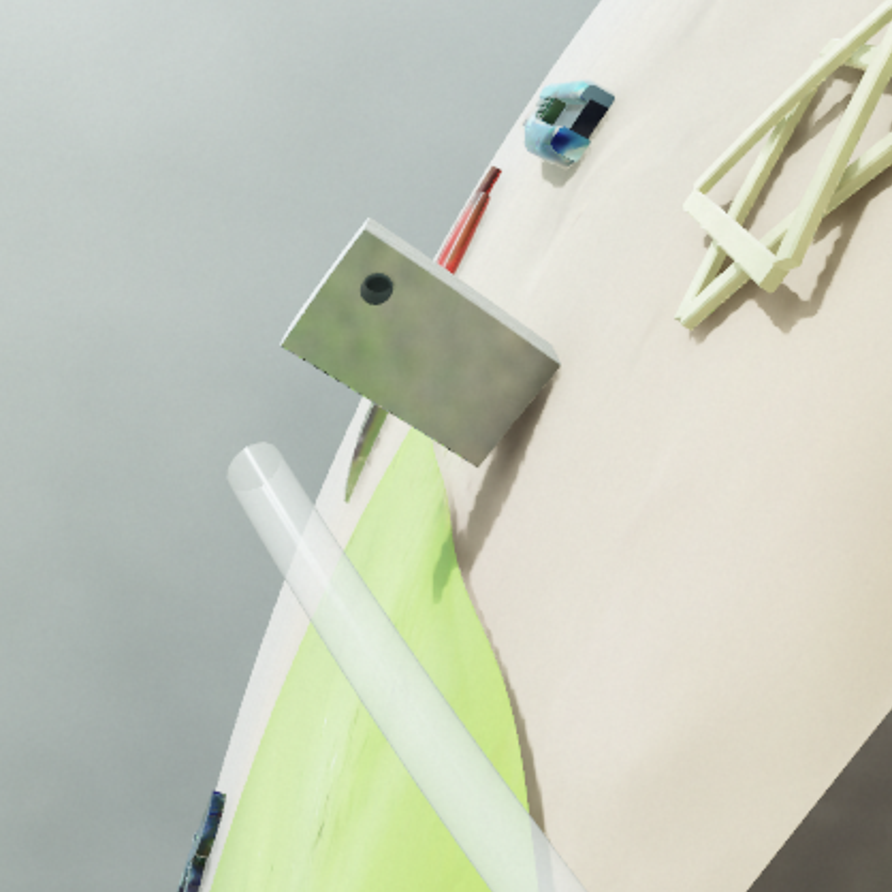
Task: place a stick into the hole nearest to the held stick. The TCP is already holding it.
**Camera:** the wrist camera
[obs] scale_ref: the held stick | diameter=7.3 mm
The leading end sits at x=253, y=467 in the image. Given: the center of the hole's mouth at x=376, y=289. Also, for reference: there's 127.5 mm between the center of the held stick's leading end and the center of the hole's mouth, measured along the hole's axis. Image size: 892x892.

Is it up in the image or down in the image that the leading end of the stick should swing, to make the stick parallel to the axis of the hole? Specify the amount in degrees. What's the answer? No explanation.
down, 26°

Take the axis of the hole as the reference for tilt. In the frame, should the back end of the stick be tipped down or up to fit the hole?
up

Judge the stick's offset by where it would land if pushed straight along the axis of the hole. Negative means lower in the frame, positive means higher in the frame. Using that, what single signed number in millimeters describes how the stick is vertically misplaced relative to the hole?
+5.8 mm

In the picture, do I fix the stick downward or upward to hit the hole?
Fix it downward in the picture.

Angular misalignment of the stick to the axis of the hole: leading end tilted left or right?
left

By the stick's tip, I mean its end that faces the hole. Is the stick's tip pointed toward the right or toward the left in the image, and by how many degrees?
Toward the left, 21°

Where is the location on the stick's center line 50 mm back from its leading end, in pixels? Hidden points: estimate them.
x=443, y=759

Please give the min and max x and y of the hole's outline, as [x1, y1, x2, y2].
[360, 273, 393, 304]

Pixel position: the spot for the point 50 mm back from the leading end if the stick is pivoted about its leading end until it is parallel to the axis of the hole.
x=185, y=689

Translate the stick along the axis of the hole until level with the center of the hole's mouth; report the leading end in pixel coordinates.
x=332, y=277
